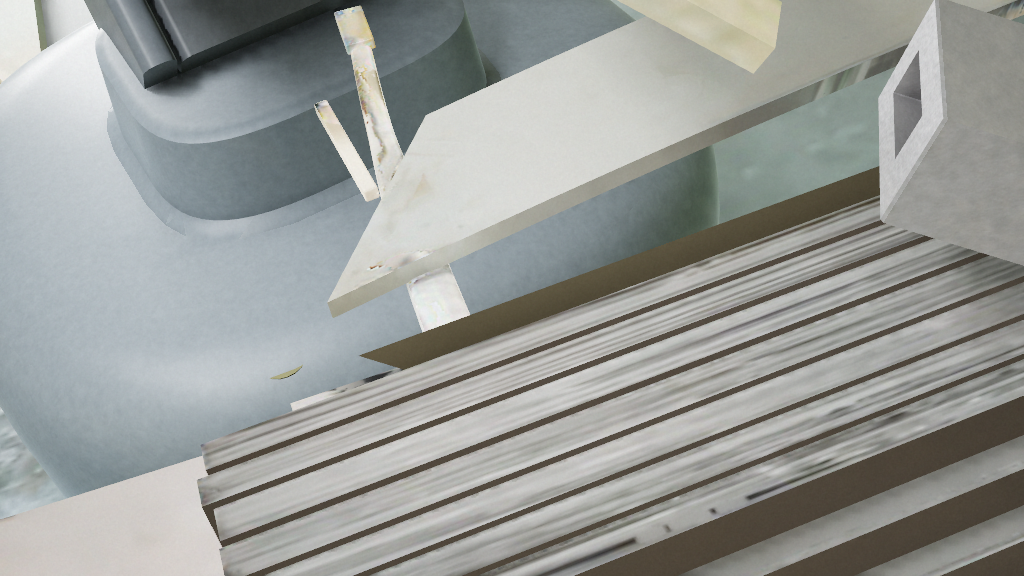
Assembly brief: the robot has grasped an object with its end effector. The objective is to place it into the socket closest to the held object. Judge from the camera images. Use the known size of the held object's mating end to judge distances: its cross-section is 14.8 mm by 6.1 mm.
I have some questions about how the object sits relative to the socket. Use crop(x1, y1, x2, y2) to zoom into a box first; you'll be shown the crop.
crop(650, 0, 1000, 350)
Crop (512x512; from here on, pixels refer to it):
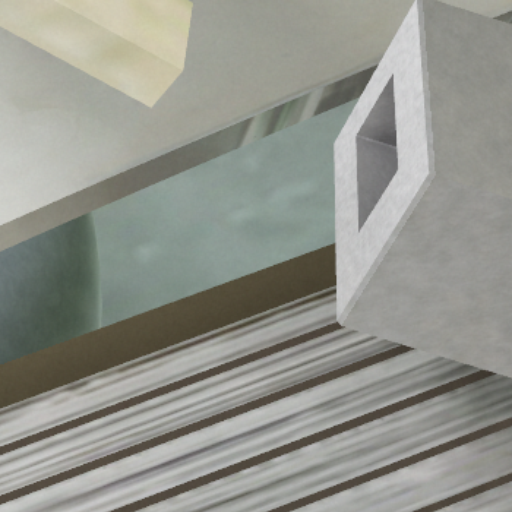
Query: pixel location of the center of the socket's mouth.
(376, 151)
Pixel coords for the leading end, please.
(174, 55)
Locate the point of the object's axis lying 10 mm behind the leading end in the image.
(97, 12)
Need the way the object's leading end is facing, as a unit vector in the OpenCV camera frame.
[0.88, 0.44, 0.16]
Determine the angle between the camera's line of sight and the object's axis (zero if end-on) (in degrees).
76 deg
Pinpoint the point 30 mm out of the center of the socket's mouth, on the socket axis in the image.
(128, 74)
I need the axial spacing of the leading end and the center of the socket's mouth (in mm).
26.7 mm
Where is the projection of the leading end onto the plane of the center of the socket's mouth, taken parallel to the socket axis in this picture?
(400, 125)
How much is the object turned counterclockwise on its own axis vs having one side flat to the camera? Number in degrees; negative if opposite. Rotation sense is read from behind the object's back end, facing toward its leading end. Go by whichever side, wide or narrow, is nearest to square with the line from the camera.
-29
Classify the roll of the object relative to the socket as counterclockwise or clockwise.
counterclockwise
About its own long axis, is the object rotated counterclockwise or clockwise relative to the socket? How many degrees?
counterclockwise, 2 deg
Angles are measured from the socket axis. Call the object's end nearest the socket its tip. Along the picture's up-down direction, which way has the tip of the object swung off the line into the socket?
Downward
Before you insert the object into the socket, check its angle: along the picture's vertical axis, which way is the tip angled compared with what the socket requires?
Down
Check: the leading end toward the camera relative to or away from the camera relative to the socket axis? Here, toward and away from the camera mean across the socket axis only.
toward
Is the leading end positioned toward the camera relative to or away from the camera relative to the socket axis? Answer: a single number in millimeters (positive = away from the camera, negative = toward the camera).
-5.5
